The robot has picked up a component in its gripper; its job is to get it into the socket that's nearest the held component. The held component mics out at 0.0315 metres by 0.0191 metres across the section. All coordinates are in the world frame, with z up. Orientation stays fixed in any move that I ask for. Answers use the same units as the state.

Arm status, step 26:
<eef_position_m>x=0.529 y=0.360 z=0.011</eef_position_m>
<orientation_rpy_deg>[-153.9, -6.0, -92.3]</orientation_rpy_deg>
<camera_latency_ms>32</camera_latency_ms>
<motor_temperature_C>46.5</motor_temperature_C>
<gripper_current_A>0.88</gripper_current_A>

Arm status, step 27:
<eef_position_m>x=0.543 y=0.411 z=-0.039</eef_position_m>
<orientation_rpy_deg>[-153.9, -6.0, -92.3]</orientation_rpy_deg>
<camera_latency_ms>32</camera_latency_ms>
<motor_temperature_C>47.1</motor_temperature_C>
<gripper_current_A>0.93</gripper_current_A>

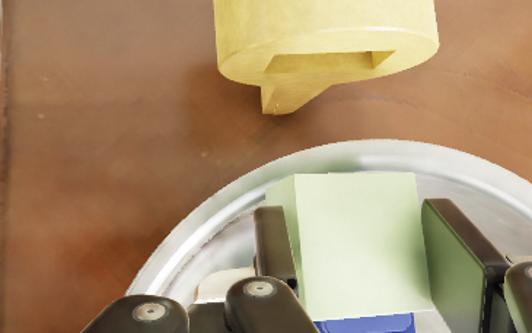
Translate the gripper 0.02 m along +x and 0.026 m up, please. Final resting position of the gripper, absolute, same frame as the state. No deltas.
x=0.563 y=0.411 z=-0.013
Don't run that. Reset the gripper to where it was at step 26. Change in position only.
x=-0.014 y=-0.051 z=0.050
